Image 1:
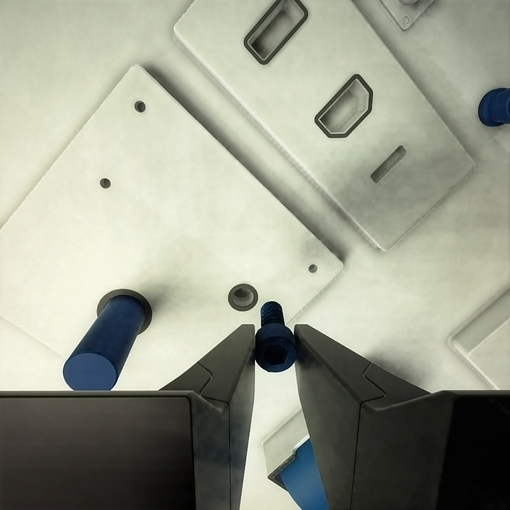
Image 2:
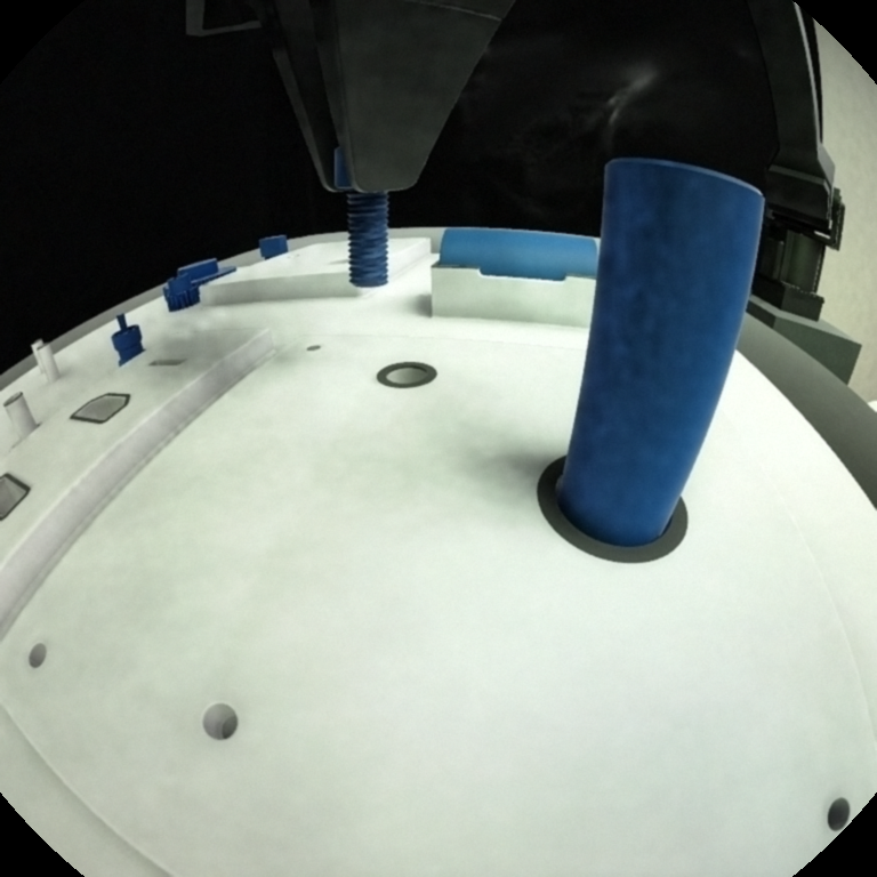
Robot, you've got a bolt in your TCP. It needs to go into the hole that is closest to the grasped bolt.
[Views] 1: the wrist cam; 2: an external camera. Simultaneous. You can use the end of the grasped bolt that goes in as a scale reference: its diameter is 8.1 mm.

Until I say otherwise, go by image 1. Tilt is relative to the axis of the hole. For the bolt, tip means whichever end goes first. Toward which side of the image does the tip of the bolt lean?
Right
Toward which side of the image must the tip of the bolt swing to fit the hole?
Left
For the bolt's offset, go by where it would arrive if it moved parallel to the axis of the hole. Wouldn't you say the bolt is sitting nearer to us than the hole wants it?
Yes
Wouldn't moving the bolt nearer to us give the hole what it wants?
No
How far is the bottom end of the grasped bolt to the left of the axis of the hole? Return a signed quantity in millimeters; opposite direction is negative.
-9.7
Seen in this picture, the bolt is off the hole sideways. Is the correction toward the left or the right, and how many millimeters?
Toward the left, 9.7 mm
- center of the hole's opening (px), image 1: (243, 297)
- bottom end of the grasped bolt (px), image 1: (271, 310)
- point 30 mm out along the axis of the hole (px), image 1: (248, 334)
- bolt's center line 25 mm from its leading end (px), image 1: (275, 348)
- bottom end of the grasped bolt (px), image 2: (368, 282)
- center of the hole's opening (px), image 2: (406, 374)
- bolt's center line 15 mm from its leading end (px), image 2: (367, 211)
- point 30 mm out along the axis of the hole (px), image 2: (399, 229)
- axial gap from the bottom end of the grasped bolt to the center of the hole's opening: 18.6 mm
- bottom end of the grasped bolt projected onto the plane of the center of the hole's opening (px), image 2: (375, 363)
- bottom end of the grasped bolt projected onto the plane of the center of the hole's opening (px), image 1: (265, 290)
